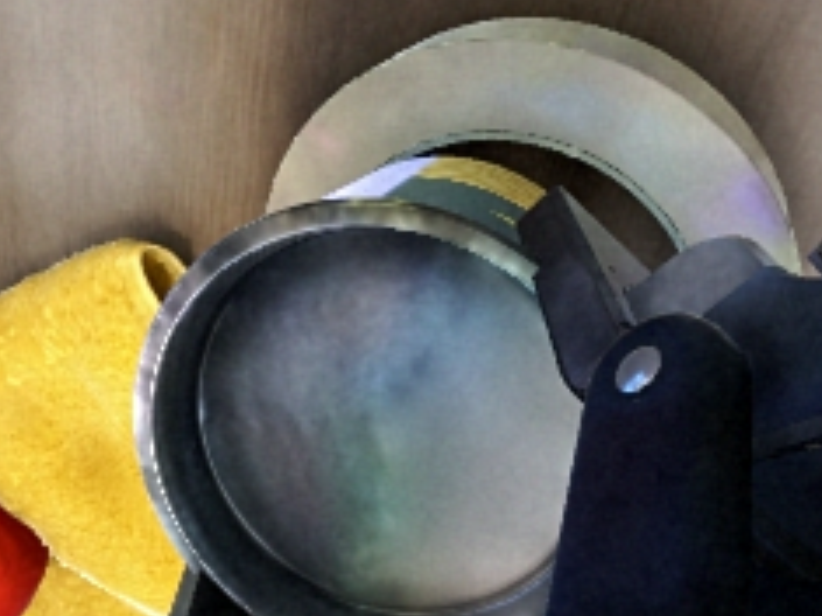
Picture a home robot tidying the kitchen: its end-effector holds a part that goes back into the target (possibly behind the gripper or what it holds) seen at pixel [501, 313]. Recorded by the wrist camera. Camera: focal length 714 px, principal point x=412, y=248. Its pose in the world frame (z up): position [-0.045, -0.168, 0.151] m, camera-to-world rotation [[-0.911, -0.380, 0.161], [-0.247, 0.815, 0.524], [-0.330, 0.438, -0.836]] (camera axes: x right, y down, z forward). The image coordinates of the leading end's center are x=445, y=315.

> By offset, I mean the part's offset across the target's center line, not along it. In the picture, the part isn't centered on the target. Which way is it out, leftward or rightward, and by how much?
Leftward, 9.9 mm
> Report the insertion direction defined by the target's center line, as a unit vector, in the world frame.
[0.00, 0.00, -1.00]
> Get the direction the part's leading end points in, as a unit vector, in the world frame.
[0.06, 0.25, -0.97]
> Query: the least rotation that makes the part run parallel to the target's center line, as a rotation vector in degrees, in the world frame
[-15, 3, 0]
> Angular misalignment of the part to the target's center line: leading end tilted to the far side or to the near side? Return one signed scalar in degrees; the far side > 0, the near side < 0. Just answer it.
14.9
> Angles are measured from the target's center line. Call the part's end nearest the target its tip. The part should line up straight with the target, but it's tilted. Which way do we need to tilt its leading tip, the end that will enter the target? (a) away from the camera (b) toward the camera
b
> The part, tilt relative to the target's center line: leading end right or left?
left
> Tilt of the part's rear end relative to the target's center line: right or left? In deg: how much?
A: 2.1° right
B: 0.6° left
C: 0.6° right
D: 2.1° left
A
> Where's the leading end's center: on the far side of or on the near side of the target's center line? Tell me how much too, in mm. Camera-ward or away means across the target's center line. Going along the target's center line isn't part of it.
0.9 mm to the near side
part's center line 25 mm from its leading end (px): x=421, y=365
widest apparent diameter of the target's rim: 368 px
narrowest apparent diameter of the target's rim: 303 px
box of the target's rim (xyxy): [335, 139, 695, 455]
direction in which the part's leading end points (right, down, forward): [0.20, -0.24, 0.95]
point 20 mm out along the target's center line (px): x=476, y=368
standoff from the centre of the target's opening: 10.9 mm
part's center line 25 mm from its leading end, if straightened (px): x=402, y=392
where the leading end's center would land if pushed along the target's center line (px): x=460, y=289
